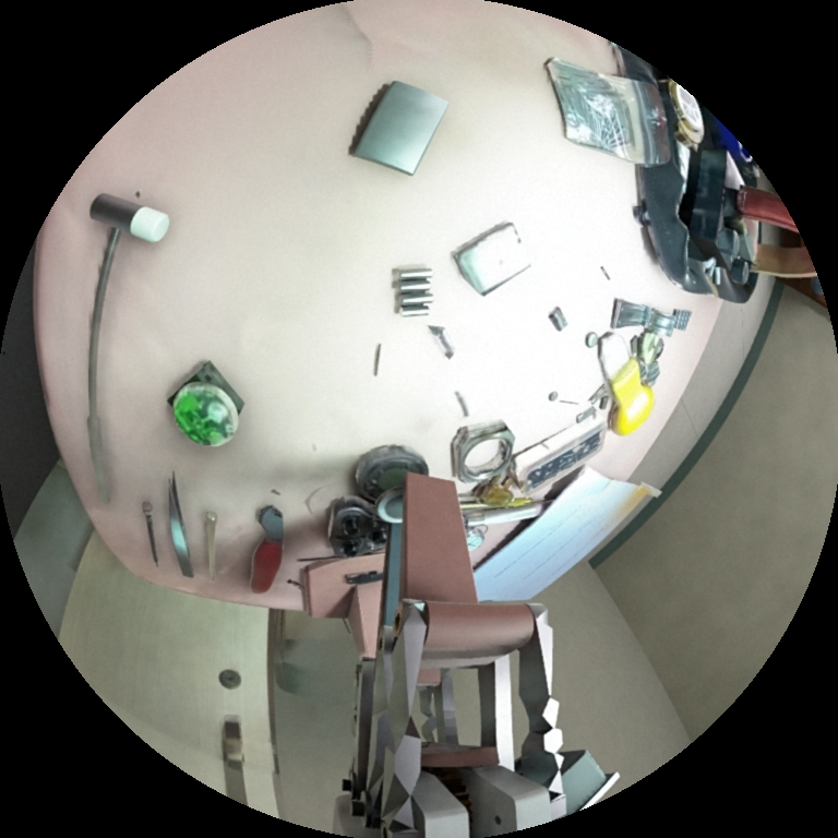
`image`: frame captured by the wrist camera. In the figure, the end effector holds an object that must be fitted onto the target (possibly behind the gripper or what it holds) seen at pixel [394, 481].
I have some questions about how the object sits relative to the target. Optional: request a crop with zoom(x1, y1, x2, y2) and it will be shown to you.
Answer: zoom(350, 390, 500, 540)
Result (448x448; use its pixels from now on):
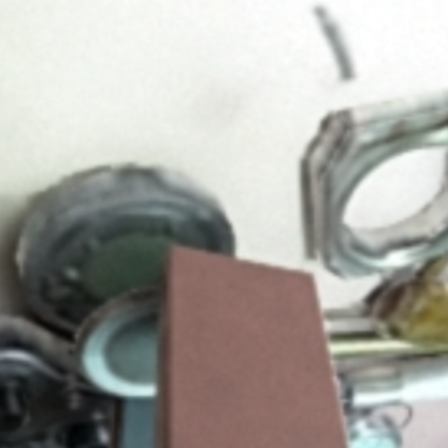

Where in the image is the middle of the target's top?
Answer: (133, 273)

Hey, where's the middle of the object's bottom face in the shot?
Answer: (154, 336)

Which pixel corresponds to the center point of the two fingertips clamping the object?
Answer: (207, 361)

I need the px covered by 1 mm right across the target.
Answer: 6.7

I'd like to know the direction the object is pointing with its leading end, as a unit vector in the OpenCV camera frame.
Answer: [-0.24, -0.55, 0.80]

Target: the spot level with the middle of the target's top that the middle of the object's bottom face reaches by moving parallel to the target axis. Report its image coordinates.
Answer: (140, 290)

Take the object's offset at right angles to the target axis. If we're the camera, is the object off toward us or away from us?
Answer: away from us
